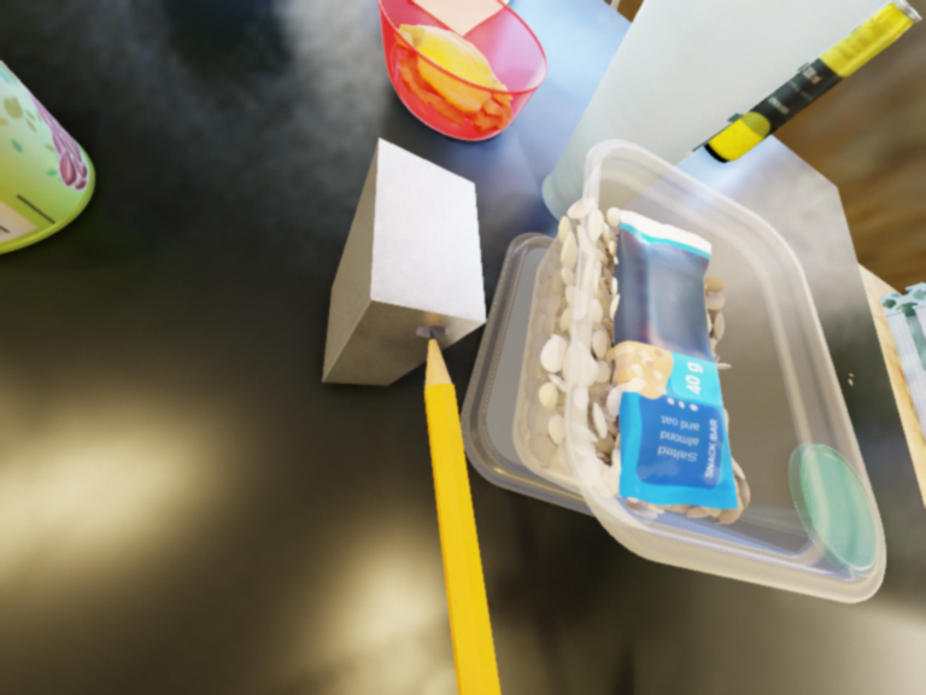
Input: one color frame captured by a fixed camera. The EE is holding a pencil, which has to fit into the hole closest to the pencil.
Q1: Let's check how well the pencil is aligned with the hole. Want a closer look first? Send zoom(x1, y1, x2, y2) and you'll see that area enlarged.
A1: zoom(340, 300, 500, 460)
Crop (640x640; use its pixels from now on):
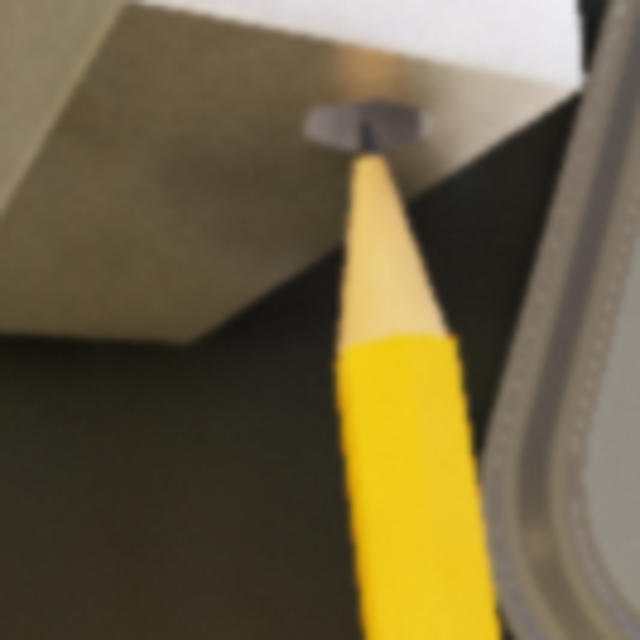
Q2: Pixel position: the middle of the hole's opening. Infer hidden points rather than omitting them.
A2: (369, 127)
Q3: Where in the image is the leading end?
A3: (364, 122)
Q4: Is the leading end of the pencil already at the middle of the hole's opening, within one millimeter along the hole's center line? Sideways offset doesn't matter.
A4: yes
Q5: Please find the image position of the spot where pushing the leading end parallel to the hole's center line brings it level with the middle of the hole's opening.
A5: (364, 113)
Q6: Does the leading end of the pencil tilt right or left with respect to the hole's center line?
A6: left
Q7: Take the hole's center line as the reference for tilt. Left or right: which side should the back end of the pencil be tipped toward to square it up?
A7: Left
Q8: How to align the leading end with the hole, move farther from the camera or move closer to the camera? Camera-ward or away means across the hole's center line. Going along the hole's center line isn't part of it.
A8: farther
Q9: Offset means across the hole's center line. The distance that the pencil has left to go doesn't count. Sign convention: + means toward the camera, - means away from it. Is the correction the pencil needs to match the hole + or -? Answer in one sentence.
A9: The correction is -.
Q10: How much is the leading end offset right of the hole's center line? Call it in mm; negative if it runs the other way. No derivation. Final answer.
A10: -0.3
